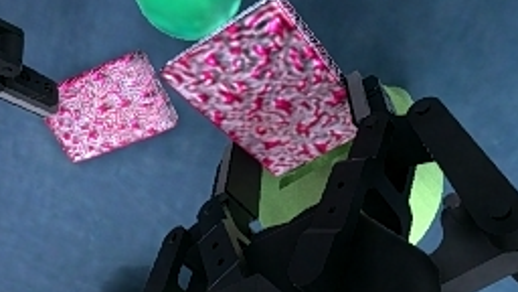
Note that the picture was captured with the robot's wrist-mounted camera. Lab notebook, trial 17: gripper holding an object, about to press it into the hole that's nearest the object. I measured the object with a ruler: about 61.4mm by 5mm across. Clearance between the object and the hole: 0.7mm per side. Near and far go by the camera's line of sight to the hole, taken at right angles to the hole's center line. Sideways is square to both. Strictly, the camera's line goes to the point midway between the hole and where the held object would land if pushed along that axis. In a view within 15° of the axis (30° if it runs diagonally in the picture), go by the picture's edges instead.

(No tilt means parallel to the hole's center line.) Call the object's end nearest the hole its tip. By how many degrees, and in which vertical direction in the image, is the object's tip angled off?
2.9° down
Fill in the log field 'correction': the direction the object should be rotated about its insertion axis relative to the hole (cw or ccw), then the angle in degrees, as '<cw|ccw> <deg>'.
ccw 3.3
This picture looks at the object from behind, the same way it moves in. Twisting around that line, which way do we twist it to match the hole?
Counterclockwise.
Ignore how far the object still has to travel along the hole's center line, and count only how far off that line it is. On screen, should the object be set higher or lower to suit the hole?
lower
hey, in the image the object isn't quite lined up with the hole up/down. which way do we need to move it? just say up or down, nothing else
down
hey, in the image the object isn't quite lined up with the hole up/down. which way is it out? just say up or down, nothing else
up
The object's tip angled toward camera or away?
toward
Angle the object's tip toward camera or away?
away
